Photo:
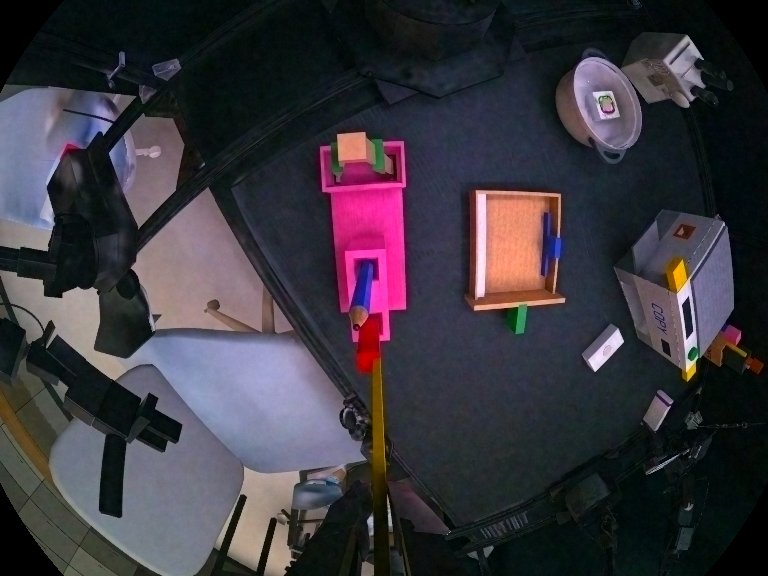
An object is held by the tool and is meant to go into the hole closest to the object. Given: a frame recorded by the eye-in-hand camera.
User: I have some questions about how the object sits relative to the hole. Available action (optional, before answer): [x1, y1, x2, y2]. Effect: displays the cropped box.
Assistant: [320, 270, 420, 370]
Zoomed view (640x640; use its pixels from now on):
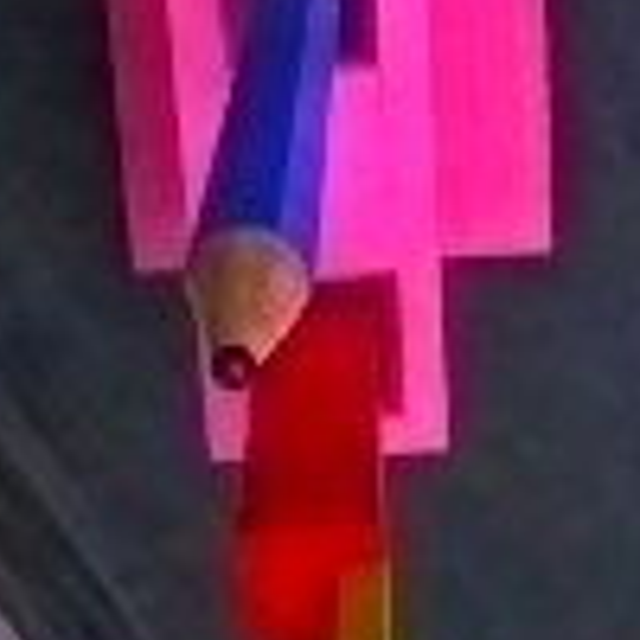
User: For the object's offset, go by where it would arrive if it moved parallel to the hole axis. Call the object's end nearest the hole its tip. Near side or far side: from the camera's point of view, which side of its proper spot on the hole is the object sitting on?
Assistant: Near side
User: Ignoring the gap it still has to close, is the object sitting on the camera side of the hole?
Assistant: Yes
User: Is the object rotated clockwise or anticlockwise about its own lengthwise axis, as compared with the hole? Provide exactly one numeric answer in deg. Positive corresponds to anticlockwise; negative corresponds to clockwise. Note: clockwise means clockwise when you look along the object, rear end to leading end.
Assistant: 1
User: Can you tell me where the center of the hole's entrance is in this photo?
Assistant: (320, 348)
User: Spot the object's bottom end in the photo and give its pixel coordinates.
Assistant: (320, 362)
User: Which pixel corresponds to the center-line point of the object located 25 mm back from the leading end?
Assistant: (318, 445)
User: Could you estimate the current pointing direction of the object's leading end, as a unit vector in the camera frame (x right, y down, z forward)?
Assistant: [-0.03, -0.28, 0.96]
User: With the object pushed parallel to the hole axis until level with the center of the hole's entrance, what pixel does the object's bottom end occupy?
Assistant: (322, 327)
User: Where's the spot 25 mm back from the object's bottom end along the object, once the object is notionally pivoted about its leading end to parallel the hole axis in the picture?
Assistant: (314, 449)
